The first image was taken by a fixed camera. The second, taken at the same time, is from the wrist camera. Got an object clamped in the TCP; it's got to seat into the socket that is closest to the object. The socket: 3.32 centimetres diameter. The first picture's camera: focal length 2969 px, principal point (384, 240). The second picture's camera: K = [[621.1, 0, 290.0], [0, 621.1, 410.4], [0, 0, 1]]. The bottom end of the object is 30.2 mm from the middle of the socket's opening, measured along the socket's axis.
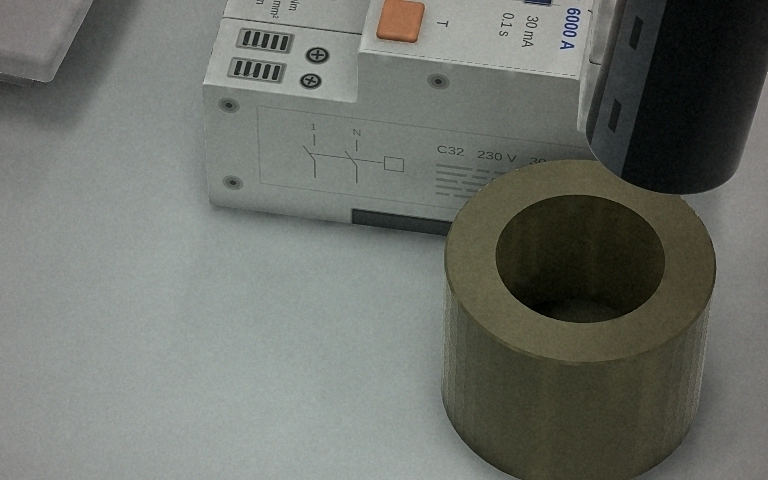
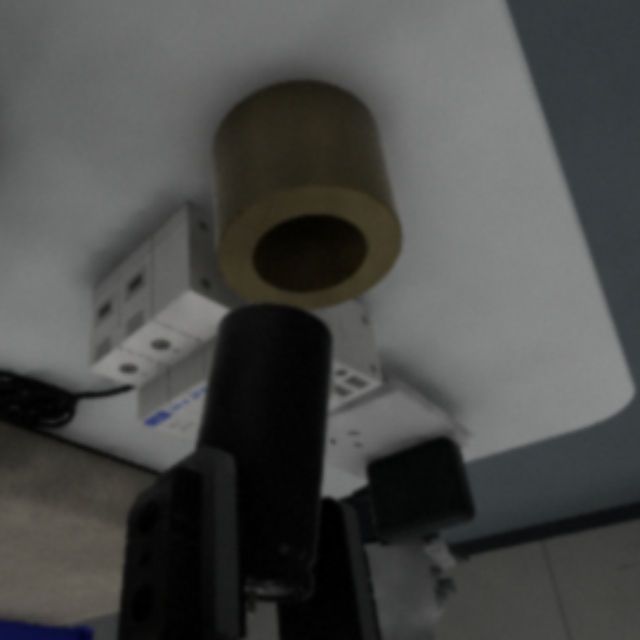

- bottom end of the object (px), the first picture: (662, 146)
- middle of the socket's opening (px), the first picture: (580, 257)
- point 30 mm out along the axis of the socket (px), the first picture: (588, 153)
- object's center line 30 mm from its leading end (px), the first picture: (696, 20)
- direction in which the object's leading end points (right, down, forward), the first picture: [-0.15, 0.75, 0.65]
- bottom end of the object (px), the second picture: (276, 334)
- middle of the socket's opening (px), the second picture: (310, 256)
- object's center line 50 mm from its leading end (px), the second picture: (250, 526)
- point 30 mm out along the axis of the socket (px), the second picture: (322, 344)
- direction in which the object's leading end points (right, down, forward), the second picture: [0.10, -0.90, 0.42]
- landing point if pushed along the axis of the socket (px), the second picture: (266, 243)
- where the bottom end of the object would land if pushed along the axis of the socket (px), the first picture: (650, 251)
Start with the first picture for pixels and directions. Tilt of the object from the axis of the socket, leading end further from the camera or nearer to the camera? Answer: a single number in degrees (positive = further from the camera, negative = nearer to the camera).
-9
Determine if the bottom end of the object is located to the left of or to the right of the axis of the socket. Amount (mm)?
right, 13.6 mm
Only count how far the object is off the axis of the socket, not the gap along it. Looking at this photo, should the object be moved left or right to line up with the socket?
It should be moved left.
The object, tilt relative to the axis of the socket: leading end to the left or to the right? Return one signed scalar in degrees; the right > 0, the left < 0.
-7
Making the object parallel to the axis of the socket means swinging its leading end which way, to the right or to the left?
right
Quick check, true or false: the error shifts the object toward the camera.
False
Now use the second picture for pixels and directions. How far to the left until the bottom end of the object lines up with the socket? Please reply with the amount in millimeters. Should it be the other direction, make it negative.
-11.7
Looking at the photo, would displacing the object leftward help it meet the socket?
No
